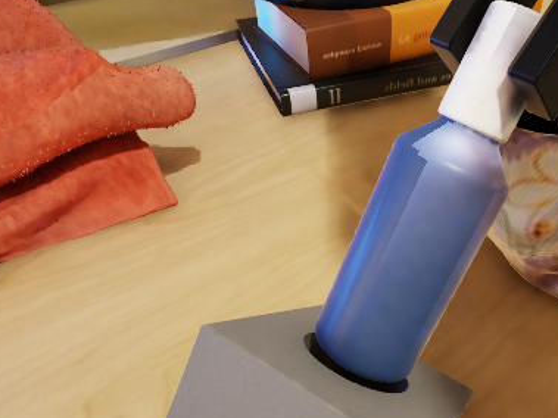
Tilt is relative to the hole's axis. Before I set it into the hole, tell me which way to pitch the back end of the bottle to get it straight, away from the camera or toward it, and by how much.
Away from the camera by 10.3°
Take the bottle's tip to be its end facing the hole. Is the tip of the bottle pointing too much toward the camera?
No
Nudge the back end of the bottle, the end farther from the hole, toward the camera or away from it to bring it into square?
Away from it
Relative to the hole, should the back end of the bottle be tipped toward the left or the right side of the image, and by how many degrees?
Toward the left side, 1.6 degrees
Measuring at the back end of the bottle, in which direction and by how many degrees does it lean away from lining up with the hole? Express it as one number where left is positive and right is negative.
-1.6°
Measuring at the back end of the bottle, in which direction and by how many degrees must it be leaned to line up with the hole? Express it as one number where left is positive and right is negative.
+1.6°
